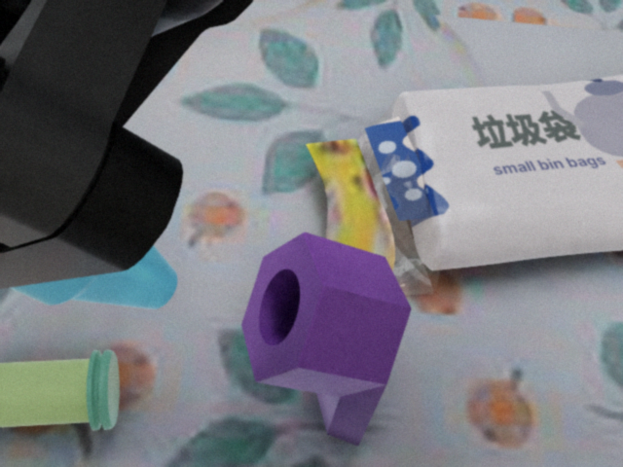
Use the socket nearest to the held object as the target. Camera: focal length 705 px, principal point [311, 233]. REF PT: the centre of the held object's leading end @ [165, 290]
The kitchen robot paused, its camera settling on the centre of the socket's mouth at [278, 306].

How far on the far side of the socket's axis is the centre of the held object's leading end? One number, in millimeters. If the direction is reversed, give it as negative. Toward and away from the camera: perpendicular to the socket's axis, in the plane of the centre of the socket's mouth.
-1.9
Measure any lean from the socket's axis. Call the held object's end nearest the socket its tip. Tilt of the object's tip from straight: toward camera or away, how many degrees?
Away, 9°
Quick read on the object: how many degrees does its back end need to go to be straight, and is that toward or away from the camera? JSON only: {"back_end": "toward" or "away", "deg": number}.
{"back_end": "away", "deg": 9}
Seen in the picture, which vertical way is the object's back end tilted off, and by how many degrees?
Up, 13°
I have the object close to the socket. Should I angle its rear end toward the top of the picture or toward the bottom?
Bottom
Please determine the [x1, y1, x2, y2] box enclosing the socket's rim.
[259, 269, 300, 345]
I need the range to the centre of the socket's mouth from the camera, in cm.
20.3 cm
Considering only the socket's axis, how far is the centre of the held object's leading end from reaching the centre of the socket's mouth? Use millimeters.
34.7 mm
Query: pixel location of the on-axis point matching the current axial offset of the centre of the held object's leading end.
[165, 279]
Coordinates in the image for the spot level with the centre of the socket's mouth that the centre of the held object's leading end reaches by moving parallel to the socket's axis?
[279, 317]
